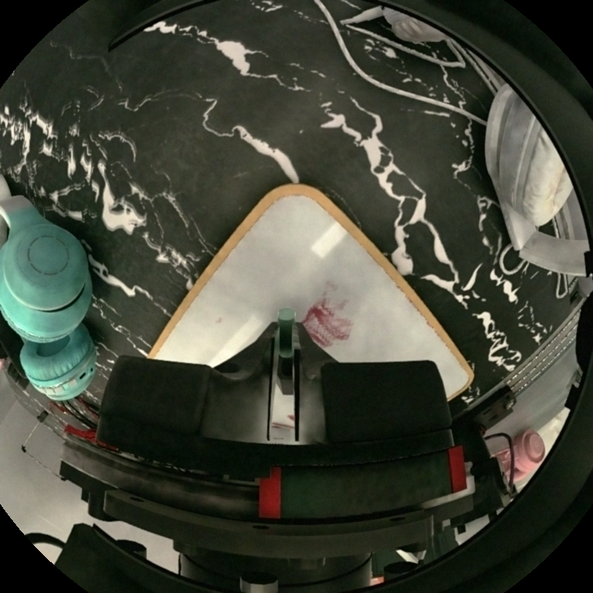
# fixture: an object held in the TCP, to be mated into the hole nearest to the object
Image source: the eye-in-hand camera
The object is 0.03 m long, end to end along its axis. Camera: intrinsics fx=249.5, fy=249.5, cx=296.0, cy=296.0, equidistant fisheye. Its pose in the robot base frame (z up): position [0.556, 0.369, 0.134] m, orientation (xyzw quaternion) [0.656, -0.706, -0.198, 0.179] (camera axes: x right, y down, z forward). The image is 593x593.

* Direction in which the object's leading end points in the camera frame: [-0.02, 0.85, 0.52]
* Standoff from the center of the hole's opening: 20.9 mm
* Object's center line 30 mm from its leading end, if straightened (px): [282, 321]
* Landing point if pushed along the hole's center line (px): [288, 367]
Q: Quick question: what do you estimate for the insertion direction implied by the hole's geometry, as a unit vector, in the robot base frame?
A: [-0.97, 0.04, -0.24]
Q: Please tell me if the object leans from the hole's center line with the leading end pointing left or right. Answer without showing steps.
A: Left
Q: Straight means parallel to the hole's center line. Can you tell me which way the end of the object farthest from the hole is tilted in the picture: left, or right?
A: Right
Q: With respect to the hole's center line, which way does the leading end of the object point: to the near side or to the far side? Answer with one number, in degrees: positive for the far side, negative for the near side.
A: -12
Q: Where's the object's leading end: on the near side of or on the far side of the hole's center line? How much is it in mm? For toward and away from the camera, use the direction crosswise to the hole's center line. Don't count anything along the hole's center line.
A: Far side, 0.1 mm
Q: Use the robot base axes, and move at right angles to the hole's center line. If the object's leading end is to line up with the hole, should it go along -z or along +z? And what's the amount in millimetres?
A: 0.0 mm
